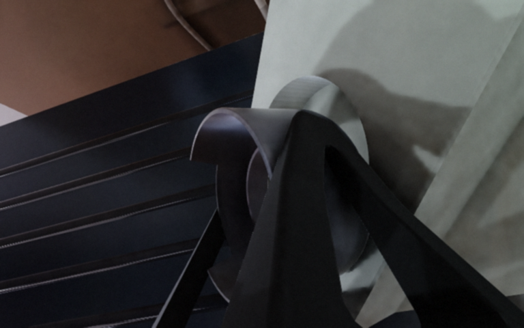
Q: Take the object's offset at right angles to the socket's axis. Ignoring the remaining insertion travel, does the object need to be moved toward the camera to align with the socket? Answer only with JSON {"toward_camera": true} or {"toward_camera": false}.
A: {"toward_camera": false}

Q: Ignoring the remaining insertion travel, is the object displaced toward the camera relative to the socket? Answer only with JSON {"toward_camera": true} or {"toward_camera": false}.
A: {"toward_camera": true}

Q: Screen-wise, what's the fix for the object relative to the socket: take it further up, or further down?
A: Take it further up on the screen.

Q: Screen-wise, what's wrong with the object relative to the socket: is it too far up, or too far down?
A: It's too far down on the screen.

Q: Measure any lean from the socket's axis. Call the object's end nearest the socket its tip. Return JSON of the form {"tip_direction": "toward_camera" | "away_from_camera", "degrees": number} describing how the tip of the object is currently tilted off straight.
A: {"tip_direction": "away_from_camera", "degrees": 4.1}
